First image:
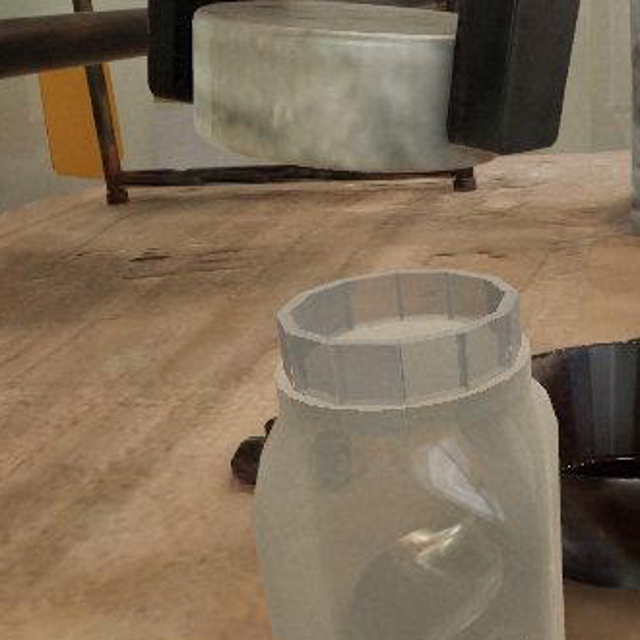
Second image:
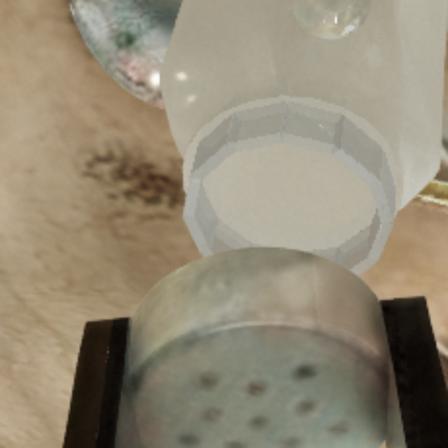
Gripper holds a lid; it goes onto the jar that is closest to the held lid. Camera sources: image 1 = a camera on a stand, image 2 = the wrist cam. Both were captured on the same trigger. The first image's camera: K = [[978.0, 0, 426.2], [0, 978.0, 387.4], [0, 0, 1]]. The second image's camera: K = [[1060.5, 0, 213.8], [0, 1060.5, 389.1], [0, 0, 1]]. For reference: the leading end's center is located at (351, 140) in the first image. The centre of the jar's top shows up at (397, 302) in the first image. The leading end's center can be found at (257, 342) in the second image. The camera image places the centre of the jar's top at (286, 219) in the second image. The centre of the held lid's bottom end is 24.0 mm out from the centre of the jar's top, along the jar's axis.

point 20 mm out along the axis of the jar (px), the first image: (383, 164)
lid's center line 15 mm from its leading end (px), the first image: (357, 21)
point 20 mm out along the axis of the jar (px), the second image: (271, 305)
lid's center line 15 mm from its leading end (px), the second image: (259, 414)
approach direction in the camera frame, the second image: [0.15, -0.77, 0.62]
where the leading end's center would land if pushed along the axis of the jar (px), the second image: (275, 238)
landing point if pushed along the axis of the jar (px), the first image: (370, 310)

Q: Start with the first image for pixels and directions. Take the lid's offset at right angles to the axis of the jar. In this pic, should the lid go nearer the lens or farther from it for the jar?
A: Farther

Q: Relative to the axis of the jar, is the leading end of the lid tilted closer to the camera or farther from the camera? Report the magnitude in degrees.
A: farther, 3°

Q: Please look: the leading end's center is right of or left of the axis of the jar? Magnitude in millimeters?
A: left, 3.9 mm

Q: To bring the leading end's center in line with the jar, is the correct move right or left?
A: right

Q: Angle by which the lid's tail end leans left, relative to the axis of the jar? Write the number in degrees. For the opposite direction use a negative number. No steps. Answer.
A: -9
